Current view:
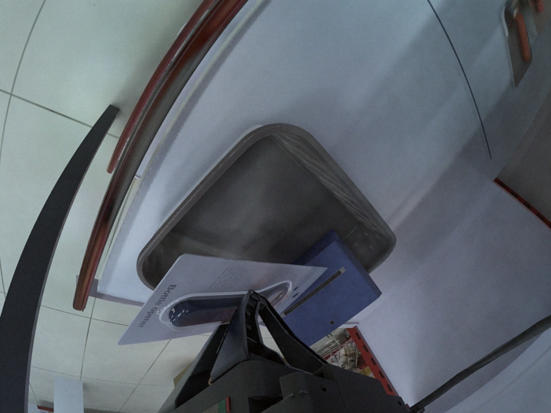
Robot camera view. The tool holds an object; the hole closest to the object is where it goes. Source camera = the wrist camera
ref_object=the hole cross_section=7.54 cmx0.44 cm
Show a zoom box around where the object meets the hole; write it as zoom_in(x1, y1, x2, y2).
zoom_in(100, 90, 400, 390)
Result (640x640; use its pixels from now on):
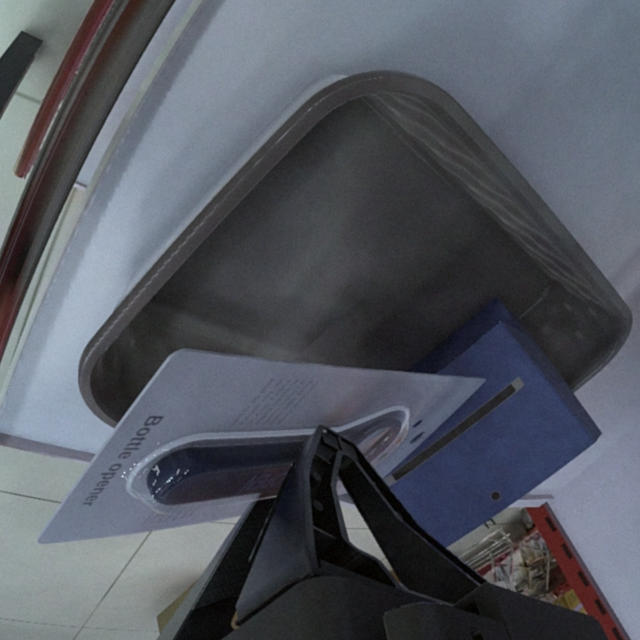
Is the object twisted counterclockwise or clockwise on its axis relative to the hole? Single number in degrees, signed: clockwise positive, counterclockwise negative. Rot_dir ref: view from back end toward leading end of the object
-5
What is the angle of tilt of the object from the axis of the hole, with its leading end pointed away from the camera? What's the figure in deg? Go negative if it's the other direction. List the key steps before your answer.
Leading end at (428, 435)
50 mm back along its center line: (369, 444)
If it were straight, that would be at (379, 444)
The difference has a component of 9.5 px away from the camera
At about 2.57 px/mm, that's 9.5 / 2.57 = 3.7 mm
Its back end leans asin(3.7 / 50) = 4° that way, so its leading end points towards the camera
So: -4
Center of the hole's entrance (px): (452, 435)
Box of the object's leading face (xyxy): [374, 378, 485, 485]
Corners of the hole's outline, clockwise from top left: (391, 474), (510, 383), (516, 390), (396, 481)
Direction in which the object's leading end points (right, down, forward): [0.49, 0.22, 0.84]
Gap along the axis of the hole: 32.0 mm
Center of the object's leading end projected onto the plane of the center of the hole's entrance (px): (450, 431)
